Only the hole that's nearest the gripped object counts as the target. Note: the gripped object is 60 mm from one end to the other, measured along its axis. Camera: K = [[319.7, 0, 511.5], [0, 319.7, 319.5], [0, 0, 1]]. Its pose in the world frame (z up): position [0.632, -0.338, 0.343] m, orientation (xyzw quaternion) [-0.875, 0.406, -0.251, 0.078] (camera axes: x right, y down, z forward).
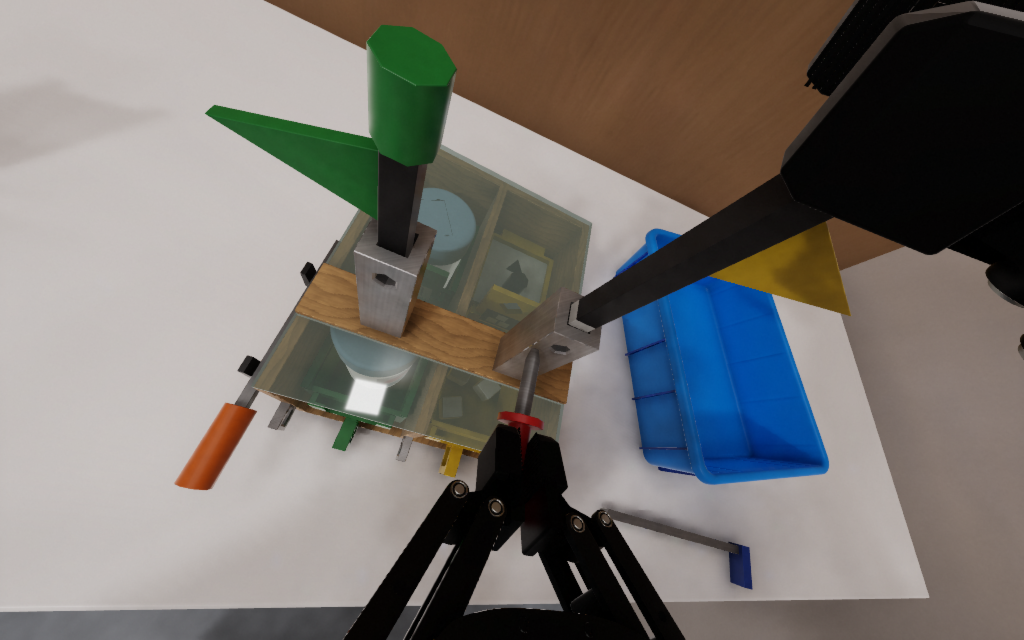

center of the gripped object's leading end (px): (534, 349)
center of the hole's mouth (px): (560, 349)
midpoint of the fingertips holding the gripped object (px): (517, 430)
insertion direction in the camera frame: [0.22, -0.87, 0.44]
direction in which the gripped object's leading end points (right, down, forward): [0.21, -0.89, 0.40]
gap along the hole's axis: 1.4 mm
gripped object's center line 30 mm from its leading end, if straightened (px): (519, 424)
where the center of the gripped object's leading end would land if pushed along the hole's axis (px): (535, 346)

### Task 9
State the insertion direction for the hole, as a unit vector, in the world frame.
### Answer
[0.93, 0.37, 0.00]

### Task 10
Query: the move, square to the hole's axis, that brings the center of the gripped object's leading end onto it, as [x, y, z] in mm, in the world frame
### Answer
[3.2, -7.8, 5.4]

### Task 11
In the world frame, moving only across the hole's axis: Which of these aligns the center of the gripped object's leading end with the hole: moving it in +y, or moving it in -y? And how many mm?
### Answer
-y, 7.8 mm

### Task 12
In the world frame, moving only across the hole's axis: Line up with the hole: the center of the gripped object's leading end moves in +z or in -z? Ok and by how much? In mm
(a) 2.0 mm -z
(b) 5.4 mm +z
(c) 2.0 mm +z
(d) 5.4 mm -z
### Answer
b

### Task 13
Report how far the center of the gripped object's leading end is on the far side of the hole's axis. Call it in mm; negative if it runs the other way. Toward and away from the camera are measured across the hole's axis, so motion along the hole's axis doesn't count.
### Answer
1.4
